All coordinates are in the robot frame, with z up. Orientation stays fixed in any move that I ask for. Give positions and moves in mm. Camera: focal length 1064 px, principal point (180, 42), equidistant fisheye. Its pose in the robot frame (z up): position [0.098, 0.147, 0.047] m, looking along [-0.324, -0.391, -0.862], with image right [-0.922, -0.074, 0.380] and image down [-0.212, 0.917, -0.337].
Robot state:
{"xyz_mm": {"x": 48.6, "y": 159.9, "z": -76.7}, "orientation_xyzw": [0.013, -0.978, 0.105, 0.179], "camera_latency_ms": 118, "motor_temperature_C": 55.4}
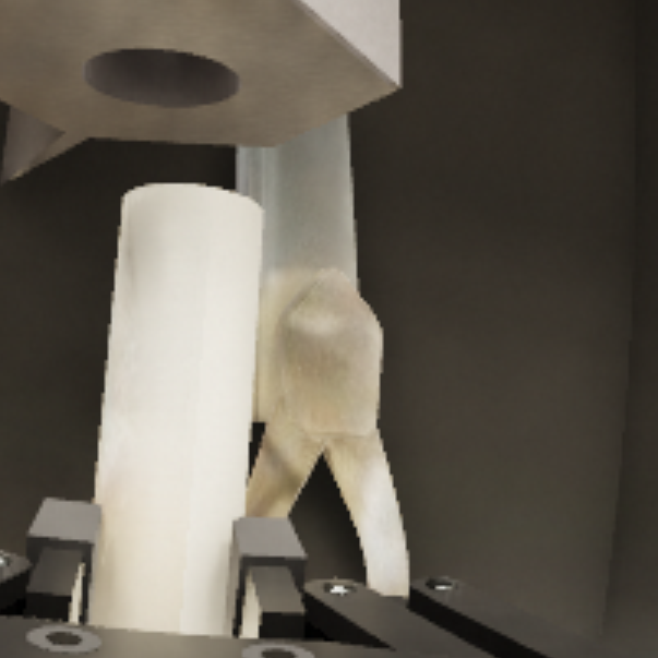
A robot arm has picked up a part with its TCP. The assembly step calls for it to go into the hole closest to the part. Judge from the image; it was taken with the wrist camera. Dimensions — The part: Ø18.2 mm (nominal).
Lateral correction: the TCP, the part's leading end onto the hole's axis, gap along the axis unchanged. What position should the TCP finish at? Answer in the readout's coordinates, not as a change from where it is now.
{"x": 55.1, "y": 159.9, "z": -75.1}
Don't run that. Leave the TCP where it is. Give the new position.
{"x": 48.6, "y": 159.9, "z": -76.7}
